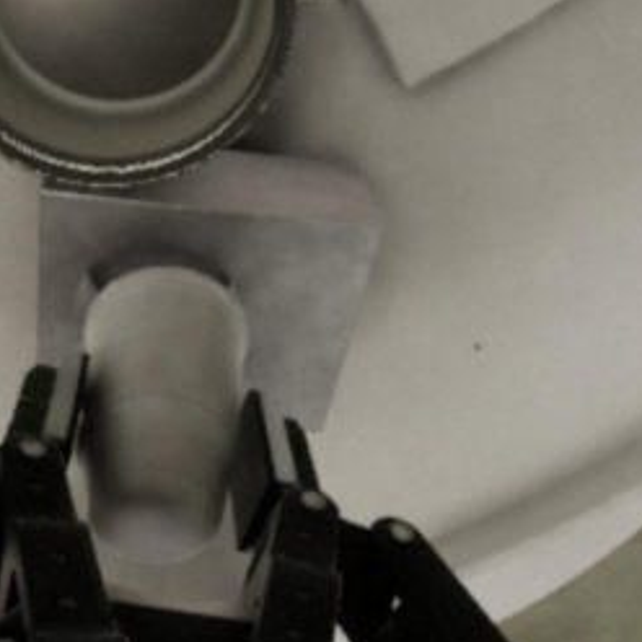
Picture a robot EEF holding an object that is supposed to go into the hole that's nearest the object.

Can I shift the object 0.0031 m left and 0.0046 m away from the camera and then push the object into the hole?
Not yet. Swing the object's tail end 4 degrees away from the camera, pivoting on its leading end. Then make that move, and slide it straight in.
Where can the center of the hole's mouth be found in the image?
[156, 311]
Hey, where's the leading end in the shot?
[166, 335]
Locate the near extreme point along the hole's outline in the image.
[160, 242]
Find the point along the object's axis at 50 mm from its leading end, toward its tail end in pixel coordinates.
[160, 461]
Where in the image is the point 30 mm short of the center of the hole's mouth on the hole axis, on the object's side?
[152, 379]
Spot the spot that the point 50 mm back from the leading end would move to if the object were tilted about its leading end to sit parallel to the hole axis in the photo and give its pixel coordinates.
[159, 471]
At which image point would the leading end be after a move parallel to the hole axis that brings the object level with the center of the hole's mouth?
[167, 300]
